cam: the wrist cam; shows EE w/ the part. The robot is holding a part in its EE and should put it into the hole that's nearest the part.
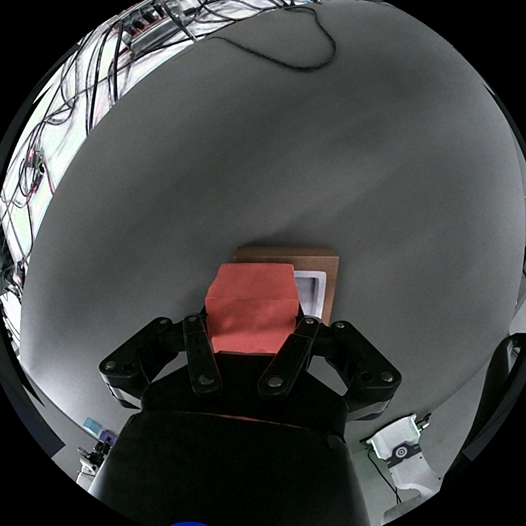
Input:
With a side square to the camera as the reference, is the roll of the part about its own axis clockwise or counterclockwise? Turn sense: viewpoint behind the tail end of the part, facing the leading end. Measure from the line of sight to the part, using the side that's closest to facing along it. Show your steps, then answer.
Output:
Across its leading end, its midline runs from (223, 292) to (292, 293)
Square to the camera, that would run from (223, 290) to (292, 295)
So it's rolled about 4° counterclockwise
So: counterclockwise

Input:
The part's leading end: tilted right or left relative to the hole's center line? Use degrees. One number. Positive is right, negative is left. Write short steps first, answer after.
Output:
Leading end at (257, 293)
50 mm back along its center line: (255, 327)
If it were straight, that would be at (256, 325)
The difference has a component of 1.2 px left
At about 1.4 px/mm, that's 1.2 / 1.4 = 0.9 mm
Its tail end leans asin(0.9 / 50) = 1° that way, so its leading end points right
So: +1

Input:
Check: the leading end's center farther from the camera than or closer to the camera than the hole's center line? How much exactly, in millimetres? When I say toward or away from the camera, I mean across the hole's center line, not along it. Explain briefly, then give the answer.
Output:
Leading end at (257, 293), hole at (285, 305)
Gap along the axis ≈ 5.8 mm
Pushed straight in, it lands at (257, 290)
Its miss has a component of 17.6 px closer to the camera
Scale that way ≈ 0.89 px/mm
Offset = 17.6 / 0.89 = 19.8 mm
So: 19.8 mm closer

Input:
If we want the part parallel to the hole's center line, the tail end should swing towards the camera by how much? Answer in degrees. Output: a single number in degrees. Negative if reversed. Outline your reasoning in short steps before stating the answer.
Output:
If it were straight, the part would be seen about 27° from end-on
It's seen about 30° from end-on
Its tail end leans 30 - 27 = 3° farther from the camera, so its leading end points closer to the camera
So: +3

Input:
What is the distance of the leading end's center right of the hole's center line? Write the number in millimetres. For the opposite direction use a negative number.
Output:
-25.2

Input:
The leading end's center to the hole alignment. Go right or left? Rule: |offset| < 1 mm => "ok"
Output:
right

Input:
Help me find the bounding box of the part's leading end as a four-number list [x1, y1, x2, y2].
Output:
[220, 262, 294, 319]

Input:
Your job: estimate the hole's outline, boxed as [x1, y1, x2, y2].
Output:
[251, 276, 320, 330]

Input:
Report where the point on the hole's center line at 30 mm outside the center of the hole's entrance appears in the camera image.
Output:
(288, 323)
